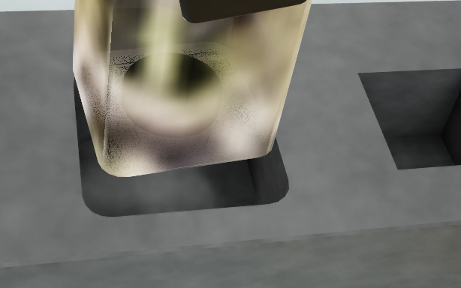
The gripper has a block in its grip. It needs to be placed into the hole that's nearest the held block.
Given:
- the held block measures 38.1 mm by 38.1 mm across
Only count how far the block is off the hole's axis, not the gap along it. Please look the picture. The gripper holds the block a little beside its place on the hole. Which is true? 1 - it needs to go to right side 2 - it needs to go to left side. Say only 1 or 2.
1
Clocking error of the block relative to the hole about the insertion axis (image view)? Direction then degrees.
CCW 7 deg
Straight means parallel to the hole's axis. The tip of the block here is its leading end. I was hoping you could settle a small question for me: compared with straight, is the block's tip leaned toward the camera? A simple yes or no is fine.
Yes
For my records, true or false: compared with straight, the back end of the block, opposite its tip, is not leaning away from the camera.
False
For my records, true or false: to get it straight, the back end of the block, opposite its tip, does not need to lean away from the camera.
True
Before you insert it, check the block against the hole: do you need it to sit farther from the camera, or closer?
Closer
